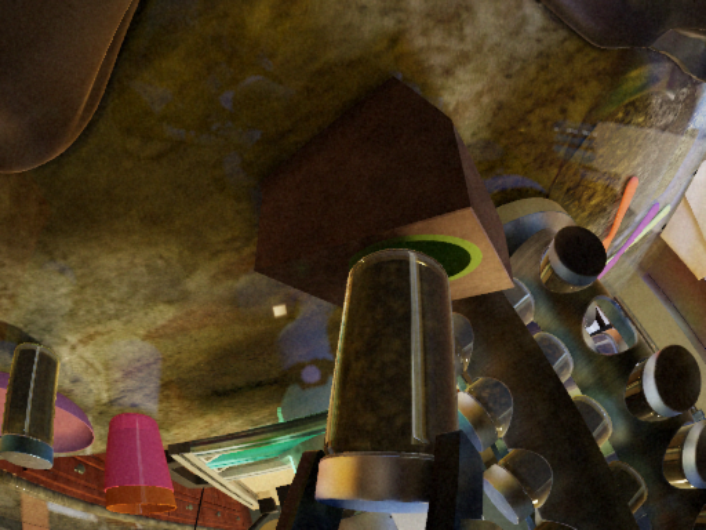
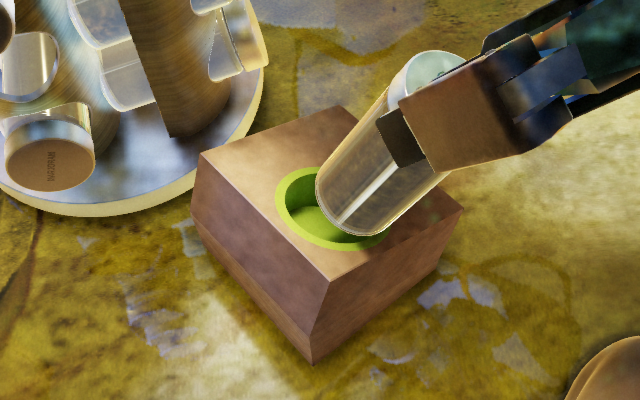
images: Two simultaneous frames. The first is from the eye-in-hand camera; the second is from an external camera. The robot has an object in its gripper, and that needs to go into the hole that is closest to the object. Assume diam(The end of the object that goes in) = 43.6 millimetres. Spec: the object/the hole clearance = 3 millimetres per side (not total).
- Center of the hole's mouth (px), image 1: x=415, y=265
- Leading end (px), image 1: x=398, y=281
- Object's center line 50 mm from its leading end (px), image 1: x=394, y=389
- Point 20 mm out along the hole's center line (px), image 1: x=419, y=309
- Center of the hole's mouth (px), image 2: x=333, y=206
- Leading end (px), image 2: x=353, y=197
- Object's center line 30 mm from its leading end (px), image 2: x=381, y=168
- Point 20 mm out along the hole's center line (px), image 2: x=344, y=176
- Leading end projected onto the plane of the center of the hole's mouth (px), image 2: x=349, y=207
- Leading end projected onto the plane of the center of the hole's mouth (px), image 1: x=397, y=265
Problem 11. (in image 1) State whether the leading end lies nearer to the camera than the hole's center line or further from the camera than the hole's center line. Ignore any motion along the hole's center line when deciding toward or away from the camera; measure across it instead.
Nearer
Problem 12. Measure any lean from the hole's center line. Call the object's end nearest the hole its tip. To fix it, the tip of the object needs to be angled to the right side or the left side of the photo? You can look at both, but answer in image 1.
It needs to be angled to the left side.
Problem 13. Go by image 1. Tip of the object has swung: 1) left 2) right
2
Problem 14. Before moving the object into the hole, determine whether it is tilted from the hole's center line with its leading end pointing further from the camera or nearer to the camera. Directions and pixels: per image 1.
Further
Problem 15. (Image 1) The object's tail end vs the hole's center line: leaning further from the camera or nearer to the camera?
Nearer
